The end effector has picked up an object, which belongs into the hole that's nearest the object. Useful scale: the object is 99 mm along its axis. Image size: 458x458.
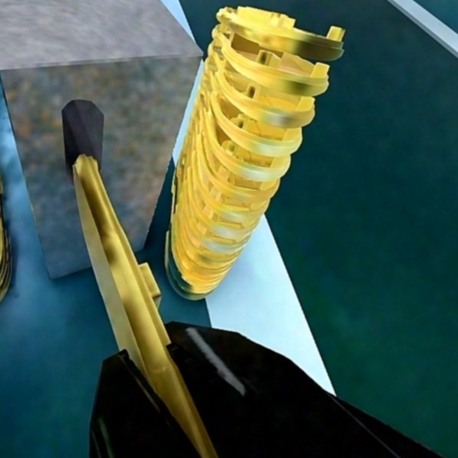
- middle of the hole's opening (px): (84, 147)
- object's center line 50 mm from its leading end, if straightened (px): (137, 331)

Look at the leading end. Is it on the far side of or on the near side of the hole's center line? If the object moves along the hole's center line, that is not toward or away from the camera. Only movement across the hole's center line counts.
far side

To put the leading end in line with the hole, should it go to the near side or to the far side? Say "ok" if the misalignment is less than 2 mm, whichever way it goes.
near side
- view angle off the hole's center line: 49 deg
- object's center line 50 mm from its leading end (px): (137, 323)
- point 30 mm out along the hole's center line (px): (116, 234)
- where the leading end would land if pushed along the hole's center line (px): (80, 170)

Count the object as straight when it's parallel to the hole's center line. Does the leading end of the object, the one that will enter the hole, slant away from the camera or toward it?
away

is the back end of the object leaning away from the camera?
no
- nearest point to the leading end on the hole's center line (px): (85, 150)
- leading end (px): (81, 172)
